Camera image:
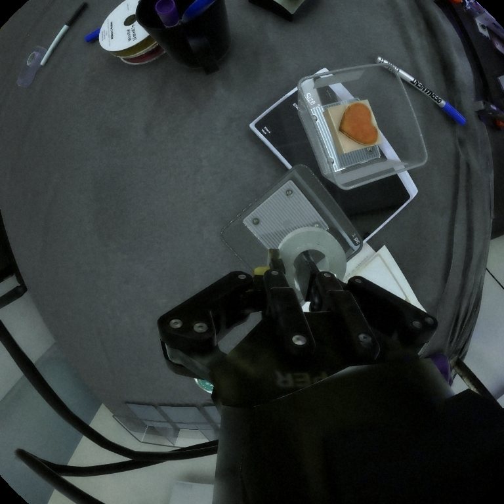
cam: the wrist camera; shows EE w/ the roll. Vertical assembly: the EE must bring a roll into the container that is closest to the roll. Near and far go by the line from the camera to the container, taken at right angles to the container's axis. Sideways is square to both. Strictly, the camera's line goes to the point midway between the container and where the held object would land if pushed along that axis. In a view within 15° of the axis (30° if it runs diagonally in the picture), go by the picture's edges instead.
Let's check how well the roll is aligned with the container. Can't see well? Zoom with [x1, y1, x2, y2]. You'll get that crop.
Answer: [190, 100, 460, 370]
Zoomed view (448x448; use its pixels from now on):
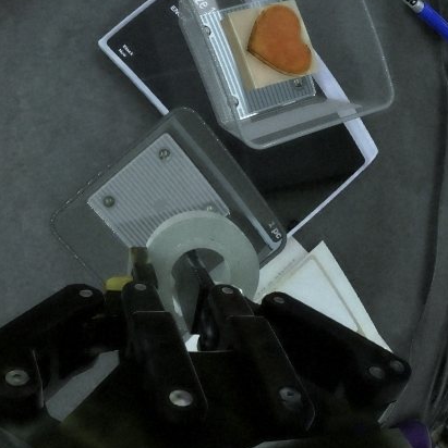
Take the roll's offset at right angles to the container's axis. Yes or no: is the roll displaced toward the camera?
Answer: No
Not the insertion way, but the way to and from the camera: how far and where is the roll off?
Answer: 14 mm too far from the camera
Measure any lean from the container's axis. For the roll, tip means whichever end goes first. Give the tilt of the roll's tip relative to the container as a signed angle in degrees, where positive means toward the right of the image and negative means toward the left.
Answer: +4°
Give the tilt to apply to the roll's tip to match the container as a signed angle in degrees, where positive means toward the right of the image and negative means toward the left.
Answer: -4°
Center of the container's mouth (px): [173, 232]
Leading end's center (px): [197, 264]
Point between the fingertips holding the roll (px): [160, 268]
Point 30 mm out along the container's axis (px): [182, 249]
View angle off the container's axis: 17 degrees
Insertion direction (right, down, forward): [0.05, -0.31, 0.95]
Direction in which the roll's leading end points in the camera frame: [0.15, -0.27, 0.95]
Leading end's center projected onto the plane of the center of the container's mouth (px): [190, 251]
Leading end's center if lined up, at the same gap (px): [179, 244]
